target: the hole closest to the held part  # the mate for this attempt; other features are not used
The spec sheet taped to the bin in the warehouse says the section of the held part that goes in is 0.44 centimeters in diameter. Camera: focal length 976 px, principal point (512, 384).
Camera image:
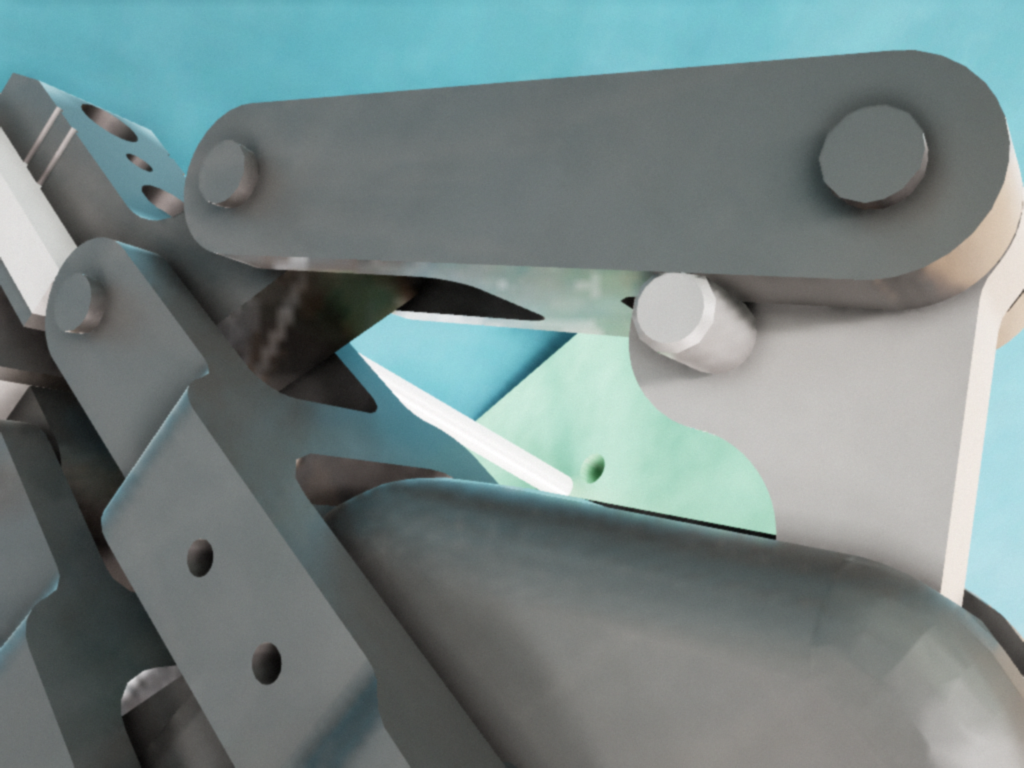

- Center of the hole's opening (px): (592, 468)
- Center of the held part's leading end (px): (565, 489)
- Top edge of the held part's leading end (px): (572, 478)
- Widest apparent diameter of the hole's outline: 32 px
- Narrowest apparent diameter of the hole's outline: 22 px
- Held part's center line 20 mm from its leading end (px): (475, 436)
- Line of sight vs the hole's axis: 47°
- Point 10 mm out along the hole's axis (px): (551, 446)
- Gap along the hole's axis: 0.3 mm
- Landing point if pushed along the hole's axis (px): (566, 490)
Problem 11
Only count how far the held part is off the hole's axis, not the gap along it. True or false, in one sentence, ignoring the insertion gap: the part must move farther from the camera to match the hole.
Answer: False, it must not move farther from the camera.
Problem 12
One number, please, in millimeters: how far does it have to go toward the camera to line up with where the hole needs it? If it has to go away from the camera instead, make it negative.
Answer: +3.1 mm
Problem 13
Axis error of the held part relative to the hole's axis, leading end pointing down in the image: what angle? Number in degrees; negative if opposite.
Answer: 3
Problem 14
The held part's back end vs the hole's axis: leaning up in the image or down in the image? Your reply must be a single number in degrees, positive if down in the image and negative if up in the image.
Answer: -3
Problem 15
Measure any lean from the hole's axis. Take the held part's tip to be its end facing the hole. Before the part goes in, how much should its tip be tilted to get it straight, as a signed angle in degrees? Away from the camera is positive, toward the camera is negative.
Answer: +7°
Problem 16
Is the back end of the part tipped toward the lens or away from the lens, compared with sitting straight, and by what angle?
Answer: Away from the lens, 7°
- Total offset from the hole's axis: 6.1 mm
